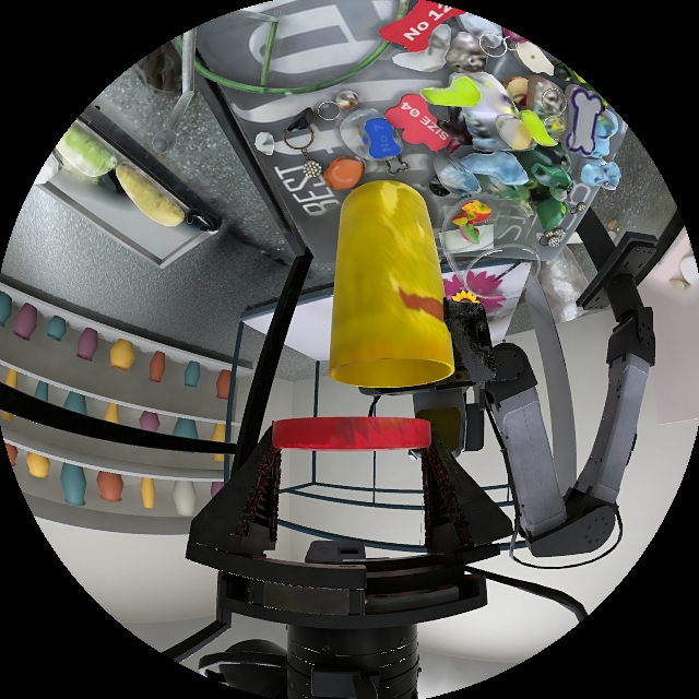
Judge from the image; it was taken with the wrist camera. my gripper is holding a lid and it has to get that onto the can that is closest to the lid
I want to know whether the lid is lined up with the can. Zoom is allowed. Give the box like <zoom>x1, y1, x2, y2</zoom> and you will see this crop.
<zoom>180, 140, 570, 530</zoom>
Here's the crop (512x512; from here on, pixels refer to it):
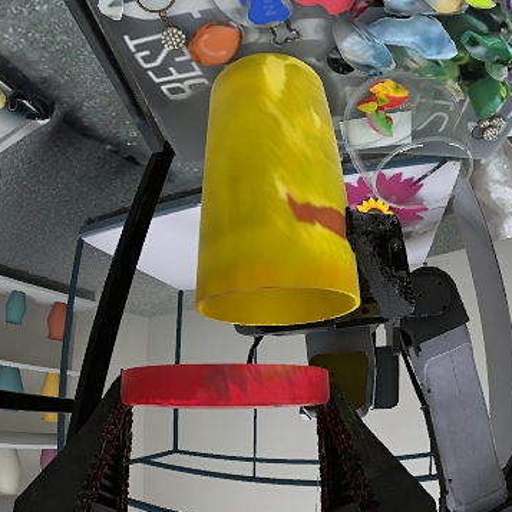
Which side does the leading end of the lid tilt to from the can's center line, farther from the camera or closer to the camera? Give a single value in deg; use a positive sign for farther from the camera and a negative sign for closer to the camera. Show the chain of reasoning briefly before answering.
If it were straight, the lid would be seen about 89° from end-on
It's seen about 84° from end-on
Its rear end leans 89 - 84 = 5° closer to the camera, so its leading end points farther from the camera
Answer: 5
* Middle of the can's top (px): [277, 310]
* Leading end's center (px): [225, 378]
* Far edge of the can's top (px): [272, 325]
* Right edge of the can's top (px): [357, 308]
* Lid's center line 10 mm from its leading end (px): [225, 401]
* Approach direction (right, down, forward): [0.02, -0.94, 0.33]
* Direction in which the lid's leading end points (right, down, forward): [0.00, -0.91, 0.41]
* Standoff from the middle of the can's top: 34.1 mm
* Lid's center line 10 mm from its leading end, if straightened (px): [224, 401]
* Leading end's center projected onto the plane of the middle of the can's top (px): [226, 302]
